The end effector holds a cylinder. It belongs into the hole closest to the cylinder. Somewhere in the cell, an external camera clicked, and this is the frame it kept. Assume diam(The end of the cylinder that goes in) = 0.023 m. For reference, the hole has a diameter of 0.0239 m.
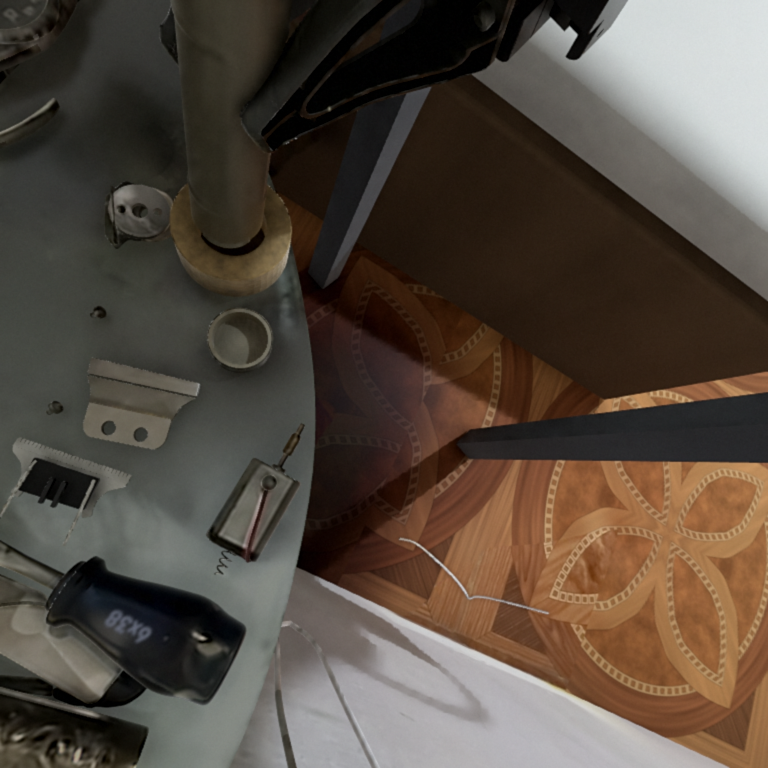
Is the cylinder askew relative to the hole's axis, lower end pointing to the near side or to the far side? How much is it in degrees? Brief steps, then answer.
Lower end at (227, 224)
50 mm back along its center line: (230, 110)
If it were straight, that would be at (217, 131)
The difference has a component of 24.2 px to the far side
At about 3.67 px/mm, that's 24.2 / 3.67 = 6.6 mm
Its top leans asin(6.6 / 50) = 8° that way, so its lower end points to the near side
Answer: near side, 8 deg

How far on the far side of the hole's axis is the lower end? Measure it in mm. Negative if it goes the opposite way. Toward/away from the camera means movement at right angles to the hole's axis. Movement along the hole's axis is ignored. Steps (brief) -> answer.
Lower end at (227, 224), hole at (232, 224)
Gap along the axis ≈ 2.3 mm
Pushed straight in, it lands at (227, 227)
Its miss has a component of 3.8 px to the near side
Scale that way ≈ 2.68 px/mm
Offset = 3.8 / 2.68 = 1.4 mm
Answer: -1.4

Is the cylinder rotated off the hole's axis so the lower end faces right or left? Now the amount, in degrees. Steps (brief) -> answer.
Lower end at (227, 224)
50 mm back along its center line: (230, 110)
If it were straight, that would be at (217, 131)
The difference has a component of 15.1 px right
At about 4.17 px/mm, that's 15.1 / 4.17 = 3.6 mm
Its top leans asin(3.6 / 50) = 4° that way, so its lower end points left
Answer: left, 4 deg

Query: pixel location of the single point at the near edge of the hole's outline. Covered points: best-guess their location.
(235, 256)

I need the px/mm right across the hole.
2.9

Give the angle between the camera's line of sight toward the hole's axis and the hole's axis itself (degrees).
26 deg

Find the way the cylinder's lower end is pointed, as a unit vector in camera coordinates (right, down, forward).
[-0.31, 0.28, 0.91]

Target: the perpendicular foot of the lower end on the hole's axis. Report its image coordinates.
(232, 220)
